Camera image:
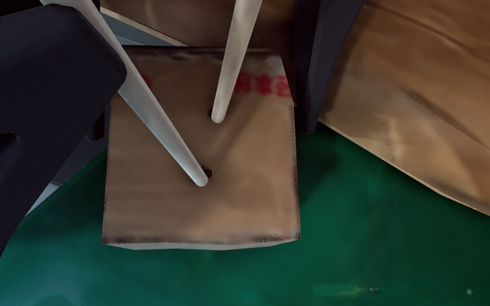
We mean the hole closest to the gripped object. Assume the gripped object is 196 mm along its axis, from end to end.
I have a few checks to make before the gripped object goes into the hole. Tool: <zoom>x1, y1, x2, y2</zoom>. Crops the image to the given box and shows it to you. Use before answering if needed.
<zoom>160, 130, 260, 230</zoom>
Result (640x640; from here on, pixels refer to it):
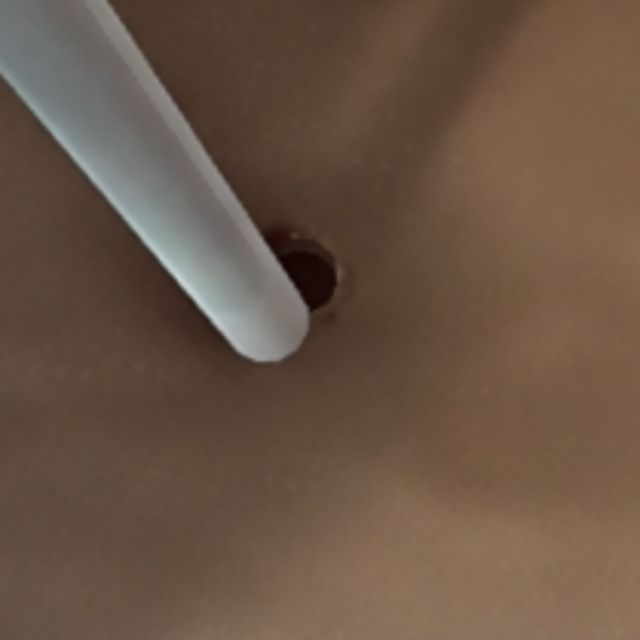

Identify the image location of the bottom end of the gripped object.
(269, 323)

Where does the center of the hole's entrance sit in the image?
(299, 275)

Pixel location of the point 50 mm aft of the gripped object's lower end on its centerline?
(75, 63)

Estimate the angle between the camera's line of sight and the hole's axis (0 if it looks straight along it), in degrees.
10°

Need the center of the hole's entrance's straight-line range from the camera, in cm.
14.3 cm

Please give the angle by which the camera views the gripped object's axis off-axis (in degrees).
14°

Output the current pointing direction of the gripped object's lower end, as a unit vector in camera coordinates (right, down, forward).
[0.04, 0.27, 0.96]

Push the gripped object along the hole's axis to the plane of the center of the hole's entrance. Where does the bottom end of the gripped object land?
(269, 325)

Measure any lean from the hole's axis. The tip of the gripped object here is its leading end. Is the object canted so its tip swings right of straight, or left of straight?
Right

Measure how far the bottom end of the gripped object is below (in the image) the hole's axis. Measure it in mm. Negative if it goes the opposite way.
3

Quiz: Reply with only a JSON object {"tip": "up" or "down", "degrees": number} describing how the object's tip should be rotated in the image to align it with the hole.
{"tip": "up", "degrees": 2}
